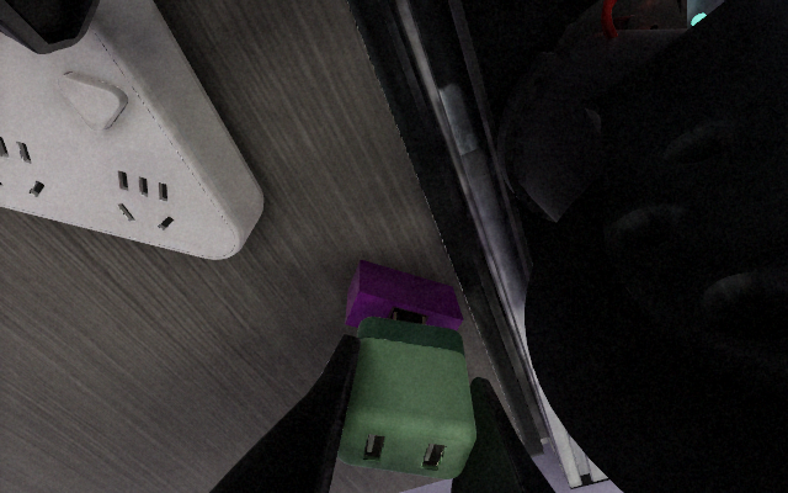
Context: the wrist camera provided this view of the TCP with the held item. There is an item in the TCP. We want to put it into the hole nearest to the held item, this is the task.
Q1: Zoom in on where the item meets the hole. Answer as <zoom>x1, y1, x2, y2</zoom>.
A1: <zoom>320, 280, 470, 430</zoom>
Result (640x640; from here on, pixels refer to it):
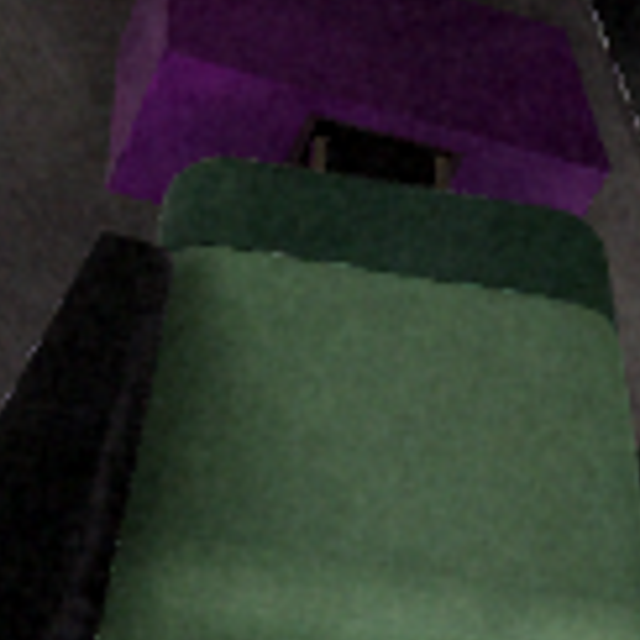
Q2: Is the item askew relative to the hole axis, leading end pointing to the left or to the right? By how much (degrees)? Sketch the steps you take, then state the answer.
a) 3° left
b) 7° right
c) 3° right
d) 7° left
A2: Leading end at [376, 165]
50 mm back along its center line: [360, 593]
If it were straight, that would be at [435, 599]
The difference has a component of 73.8 px to the left
At about 13.02 px/mm, that's 73.8 / 13.02 = 5.7 mm
Its tail end leans asin(5.7 / 50) = 7° that way, so its leading end points to the right
=> b
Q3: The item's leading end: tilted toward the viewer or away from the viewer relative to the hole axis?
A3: away
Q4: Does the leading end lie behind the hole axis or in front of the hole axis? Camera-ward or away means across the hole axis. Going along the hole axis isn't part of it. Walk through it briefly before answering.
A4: Leading end at [376, 165], hole at [372, 164]
Gap along the axis ≈ 6.8 mm
Pushed straight in, it lands at [370, 123]
Its miss has a component of 40.8 px toward the viewer
Scale that way ≈ 7.04 px/mm
Offset = 40.8 / 7.04 = 5.8 mm
=> in front
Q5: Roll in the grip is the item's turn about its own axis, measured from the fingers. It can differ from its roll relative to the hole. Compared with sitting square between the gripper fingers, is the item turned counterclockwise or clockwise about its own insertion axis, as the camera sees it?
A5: Counterclockwise
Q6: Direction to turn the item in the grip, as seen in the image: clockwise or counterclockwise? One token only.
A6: clockwise
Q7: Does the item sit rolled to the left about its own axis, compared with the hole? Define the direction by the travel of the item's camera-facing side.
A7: yes
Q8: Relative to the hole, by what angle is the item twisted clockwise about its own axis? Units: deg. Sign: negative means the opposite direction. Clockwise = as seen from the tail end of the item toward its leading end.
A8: -12
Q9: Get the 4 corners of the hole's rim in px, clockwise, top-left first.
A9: [317, 118], [453, 155], [424, 209], [290, 174]
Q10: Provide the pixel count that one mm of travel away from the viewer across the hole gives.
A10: 6.9
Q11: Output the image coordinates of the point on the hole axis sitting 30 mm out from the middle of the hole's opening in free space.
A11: [400, 378]
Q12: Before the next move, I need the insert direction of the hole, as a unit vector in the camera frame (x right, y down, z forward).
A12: [-0.06, -0.50, 0.87]
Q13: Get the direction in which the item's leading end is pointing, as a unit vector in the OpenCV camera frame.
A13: [0.06, -0.48, 0.87]
